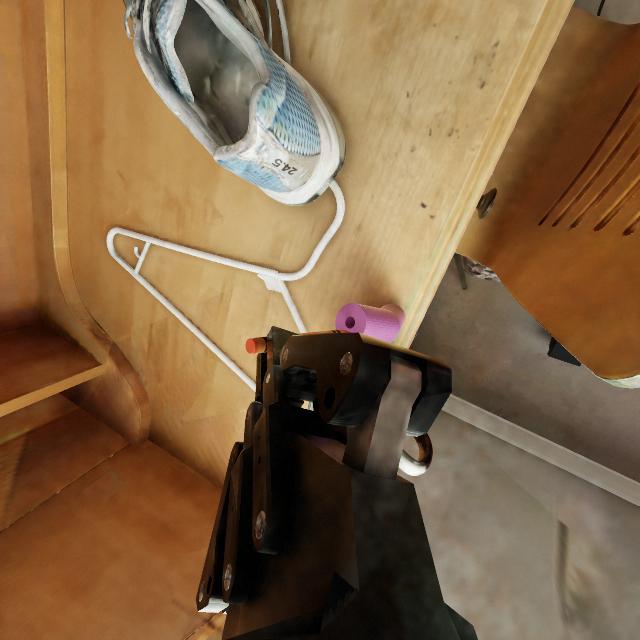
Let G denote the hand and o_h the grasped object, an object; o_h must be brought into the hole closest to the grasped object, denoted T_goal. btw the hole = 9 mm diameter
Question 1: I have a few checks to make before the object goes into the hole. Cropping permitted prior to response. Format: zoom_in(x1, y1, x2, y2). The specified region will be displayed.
zoom_in(300, 280, 400, 380)
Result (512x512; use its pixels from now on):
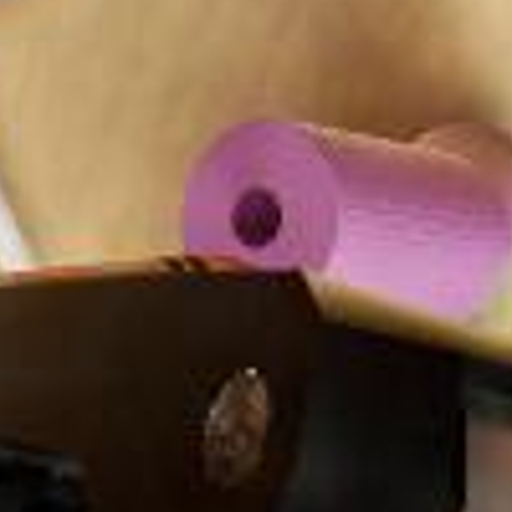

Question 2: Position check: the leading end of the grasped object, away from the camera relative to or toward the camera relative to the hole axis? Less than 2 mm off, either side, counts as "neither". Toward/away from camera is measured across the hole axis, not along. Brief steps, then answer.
Leading end at (258, 277), hole at (256, 218)
Gap along the axis ≈ 3.6 mm
Pushed straight in, it lands at (273, 278)
Its miss has a component of 23.6 px toward the camera
Scale that way ≈ 5.6 px/mm
Offset = 23.6 / 5.6 = 4.2 mm
So: toward

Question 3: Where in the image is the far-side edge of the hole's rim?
(231, 215)

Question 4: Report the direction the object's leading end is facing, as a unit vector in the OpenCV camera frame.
[0.64, -0.03, 0.77]
